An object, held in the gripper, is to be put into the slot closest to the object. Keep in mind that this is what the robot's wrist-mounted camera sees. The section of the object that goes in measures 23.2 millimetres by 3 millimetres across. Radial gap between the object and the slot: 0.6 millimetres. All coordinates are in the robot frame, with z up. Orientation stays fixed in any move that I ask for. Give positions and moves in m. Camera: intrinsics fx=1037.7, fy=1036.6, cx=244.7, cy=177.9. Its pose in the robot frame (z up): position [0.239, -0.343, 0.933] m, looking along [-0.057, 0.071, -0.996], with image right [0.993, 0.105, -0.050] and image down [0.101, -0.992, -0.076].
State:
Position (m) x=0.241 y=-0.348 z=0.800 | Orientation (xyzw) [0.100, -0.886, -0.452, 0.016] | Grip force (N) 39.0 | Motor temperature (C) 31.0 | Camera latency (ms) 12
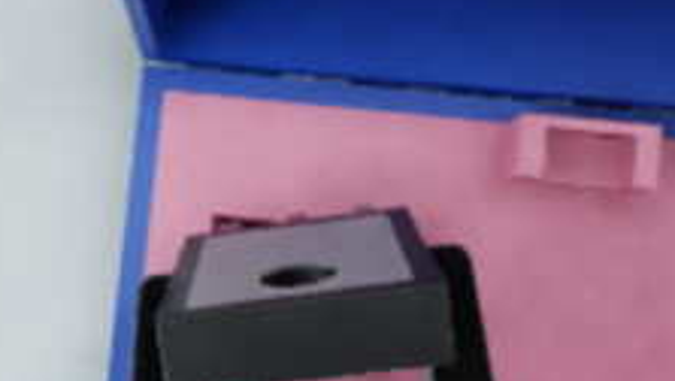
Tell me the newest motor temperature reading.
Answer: 31.0 C

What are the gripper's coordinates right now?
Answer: x=0.241 y=-0.348 z=0.800
